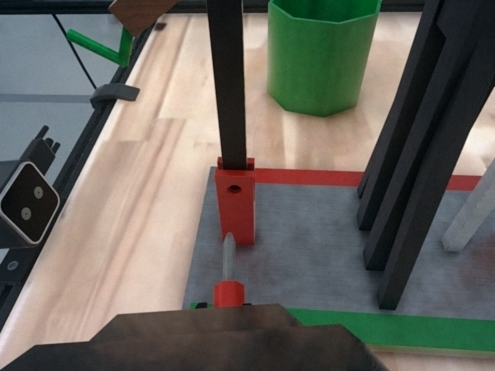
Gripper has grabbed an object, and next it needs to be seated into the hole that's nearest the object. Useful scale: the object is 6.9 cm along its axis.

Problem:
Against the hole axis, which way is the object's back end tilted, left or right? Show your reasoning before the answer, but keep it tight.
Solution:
Leading end at (229, 233)
30 mm back along its center line: (229, 282)
If it were straight, that would be at (222, 284)
The difference has a component of 6.2 px right
At about 2.09 px/mm, that's 6.2 / 2.09 = 3.0 mm
Its back end leans asin(3.0 / 30) = 6° that way, so its leading end points left
Answer: right
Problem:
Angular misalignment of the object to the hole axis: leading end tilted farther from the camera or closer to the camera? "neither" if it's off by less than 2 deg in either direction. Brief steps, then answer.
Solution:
If it were straight, the object would be seen about 55° from end-on
It's seen about 51° from end-on
Its back end leans 55 - 51 = 4° closer to the camera, so its leading end points farther from the camera
Answer: farther
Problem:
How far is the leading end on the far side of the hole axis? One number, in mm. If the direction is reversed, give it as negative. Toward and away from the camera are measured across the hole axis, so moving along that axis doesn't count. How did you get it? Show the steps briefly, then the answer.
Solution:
Leading end at (229, 233), hole at (234, 190)
Gap along the axis ≈ 28.3 mm
Pushed straight in, it lands at (234, 194)
Its miss has a component of 3.6 px farther from the camera
Scale that way ≈ 1.13 px/mm
Offset = 3.6 / 1.13 = 3.2 mm
Answer: 3.2
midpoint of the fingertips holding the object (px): (229, 316)
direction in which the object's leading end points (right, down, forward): [-0.04, -0.69, 0.72]
